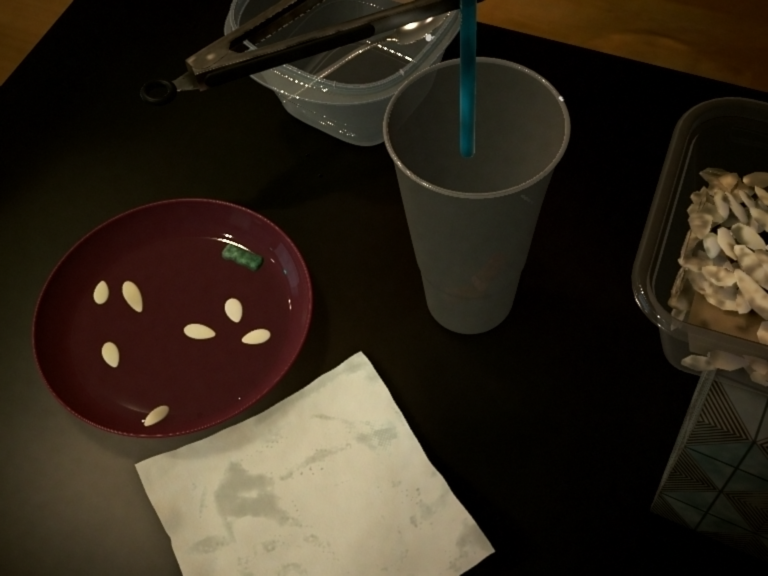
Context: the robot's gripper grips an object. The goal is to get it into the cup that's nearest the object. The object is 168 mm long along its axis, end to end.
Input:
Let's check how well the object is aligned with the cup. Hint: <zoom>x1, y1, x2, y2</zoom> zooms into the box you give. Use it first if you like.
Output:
<zoom>250, 0, 660, 410</zoom>
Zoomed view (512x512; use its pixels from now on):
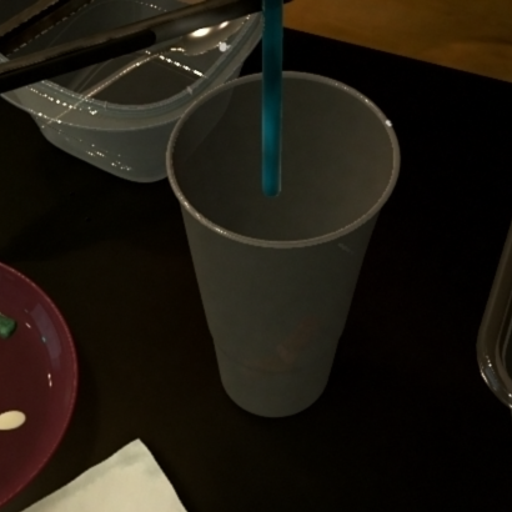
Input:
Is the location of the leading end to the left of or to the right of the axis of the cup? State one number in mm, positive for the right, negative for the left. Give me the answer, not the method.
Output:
-4.1
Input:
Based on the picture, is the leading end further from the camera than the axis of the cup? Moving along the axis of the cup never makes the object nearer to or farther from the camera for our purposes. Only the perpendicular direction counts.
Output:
no
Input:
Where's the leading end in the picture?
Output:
(271, 191)
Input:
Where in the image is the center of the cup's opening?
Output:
(282, 153)
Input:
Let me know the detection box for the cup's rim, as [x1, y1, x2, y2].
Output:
[172, 74, 394, 240]
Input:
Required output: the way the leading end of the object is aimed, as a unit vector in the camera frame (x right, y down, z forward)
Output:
[0.07, 0.55, 0.83]
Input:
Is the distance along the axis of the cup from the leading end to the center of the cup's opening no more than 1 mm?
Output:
yes
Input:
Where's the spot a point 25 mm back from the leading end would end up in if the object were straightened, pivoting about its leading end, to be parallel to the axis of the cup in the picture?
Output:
(272, 150)
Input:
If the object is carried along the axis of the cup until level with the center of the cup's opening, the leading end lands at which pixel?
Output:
(271, 192)
